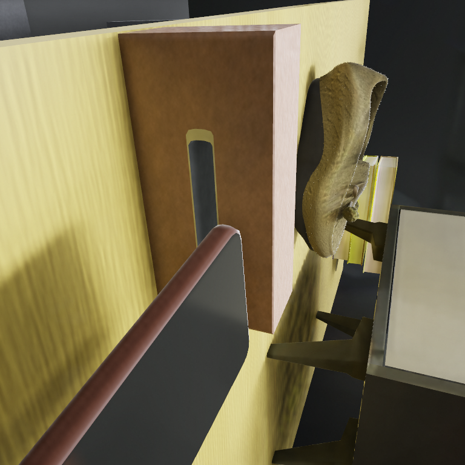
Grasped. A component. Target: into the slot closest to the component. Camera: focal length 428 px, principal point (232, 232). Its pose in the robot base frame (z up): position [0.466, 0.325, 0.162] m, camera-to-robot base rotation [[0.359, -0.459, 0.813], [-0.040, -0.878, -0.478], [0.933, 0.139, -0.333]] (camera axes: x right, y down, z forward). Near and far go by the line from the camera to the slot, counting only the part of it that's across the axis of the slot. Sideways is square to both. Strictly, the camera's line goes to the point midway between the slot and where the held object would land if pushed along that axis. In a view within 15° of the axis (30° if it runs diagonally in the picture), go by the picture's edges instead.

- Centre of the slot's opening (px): (205, 219)
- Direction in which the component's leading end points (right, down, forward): [0.42, -0.56, 0.72]
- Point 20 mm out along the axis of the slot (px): (187, 238)
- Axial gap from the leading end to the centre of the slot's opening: 30.8 mm
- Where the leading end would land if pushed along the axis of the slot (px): (260, 252)
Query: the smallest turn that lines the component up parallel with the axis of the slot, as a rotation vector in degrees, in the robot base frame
[0, 4, -7]
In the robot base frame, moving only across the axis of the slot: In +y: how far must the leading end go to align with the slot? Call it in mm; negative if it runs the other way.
+14.0
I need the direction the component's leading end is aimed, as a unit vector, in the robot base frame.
[0.99, 0.13, 0.07]
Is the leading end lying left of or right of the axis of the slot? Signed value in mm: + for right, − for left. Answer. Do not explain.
+30.6
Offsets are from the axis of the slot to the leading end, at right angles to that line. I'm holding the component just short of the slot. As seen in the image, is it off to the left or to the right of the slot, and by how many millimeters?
To the right, 30.6 mm
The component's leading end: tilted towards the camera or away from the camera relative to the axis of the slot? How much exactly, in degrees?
8° towards
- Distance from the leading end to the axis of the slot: 30.8 mm
